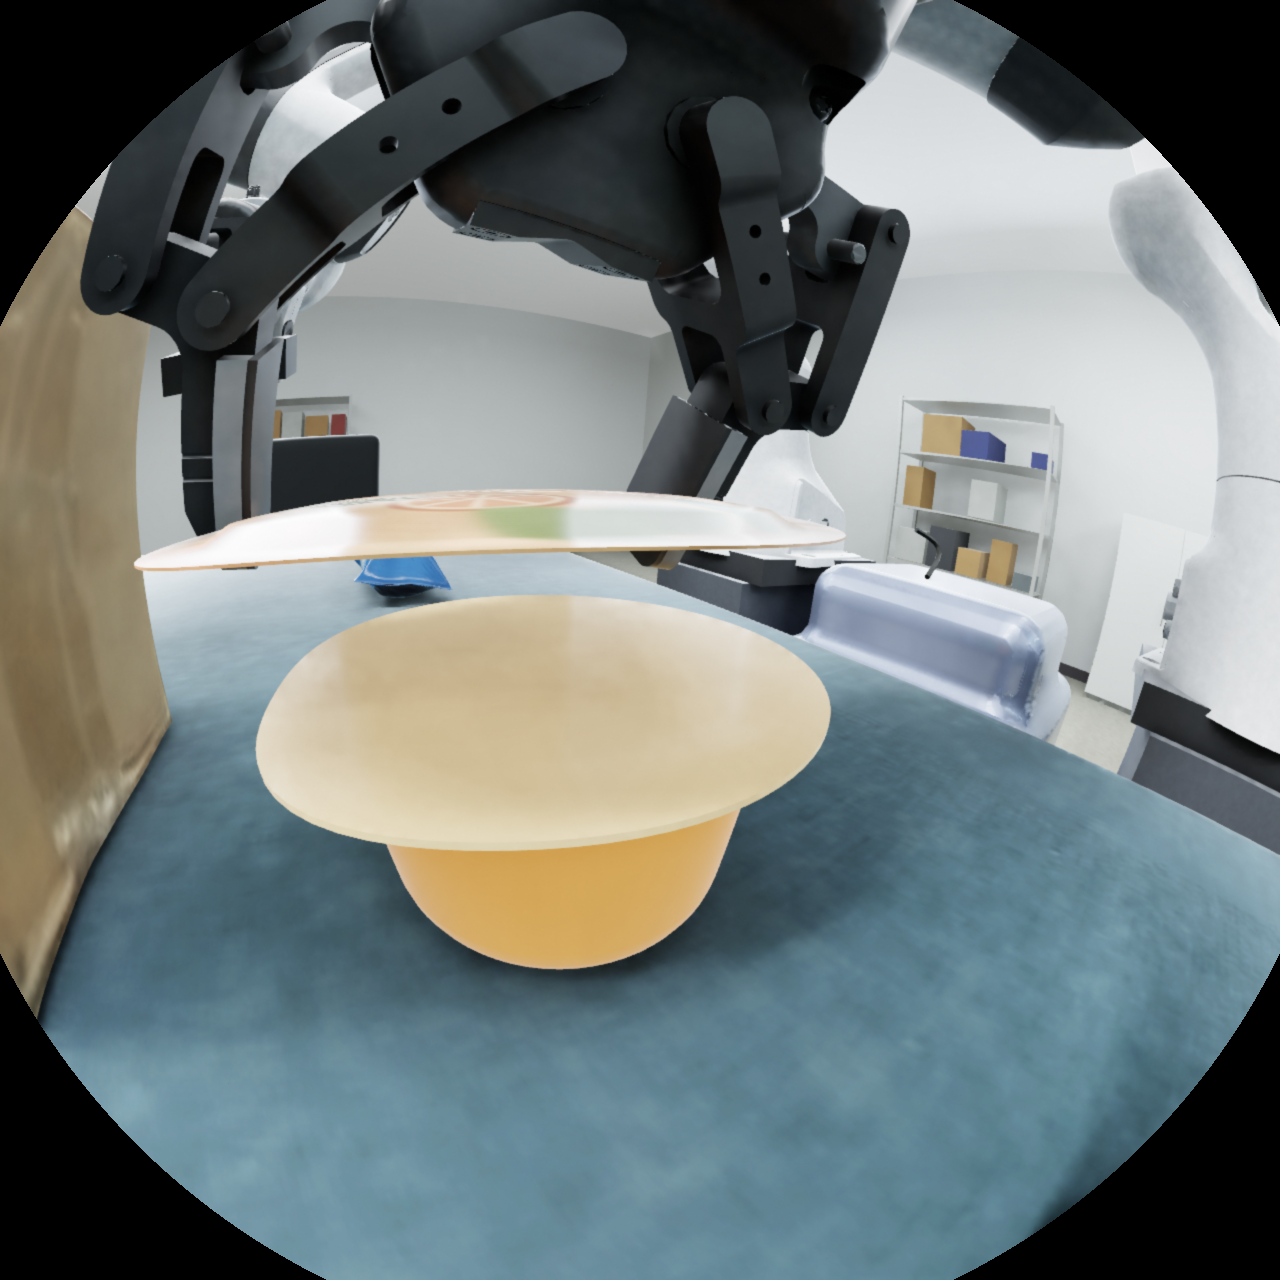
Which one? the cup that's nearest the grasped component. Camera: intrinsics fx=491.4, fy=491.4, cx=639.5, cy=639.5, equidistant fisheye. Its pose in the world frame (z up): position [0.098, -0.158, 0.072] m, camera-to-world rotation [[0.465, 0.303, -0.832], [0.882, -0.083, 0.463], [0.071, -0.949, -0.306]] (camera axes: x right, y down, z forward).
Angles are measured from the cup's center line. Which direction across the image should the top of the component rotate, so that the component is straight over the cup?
Right

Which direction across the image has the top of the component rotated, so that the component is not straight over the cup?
Left

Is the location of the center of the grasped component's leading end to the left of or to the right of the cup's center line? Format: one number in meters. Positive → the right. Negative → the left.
-0.007

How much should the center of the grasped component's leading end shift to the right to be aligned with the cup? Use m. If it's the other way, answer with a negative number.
0.007

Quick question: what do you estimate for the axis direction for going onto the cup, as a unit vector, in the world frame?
[0.00, 0.00, -1.00]

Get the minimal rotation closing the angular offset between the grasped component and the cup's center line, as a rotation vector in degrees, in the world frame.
[-1, 0, 0]

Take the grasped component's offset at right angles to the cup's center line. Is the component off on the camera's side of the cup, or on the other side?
the camera's side

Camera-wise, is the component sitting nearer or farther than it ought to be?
nearer

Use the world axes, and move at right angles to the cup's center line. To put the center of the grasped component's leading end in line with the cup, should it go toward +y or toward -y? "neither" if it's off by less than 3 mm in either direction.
+y

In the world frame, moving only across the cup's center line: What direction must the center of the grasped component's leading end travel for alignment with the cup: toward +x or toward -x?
-x

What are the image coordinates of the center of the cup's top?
[546, 660]

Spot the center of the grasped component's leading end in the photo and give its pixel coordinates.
[501, 510]

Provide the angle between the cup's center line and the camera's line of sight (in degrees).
69

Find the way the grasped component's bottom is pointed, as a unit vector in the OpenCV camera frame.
[-0.05, 0.95, 0.31]

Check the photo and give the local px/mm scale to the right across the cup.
6.0

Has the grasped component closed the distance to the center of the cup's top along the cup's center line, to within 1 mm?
No

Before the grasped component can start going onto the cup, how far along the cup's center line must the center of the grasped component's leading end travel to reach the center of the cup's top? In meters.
0.025 m

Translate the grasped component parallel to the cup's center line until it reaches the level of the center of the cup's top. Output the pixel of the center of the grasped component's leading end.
[501, 672]
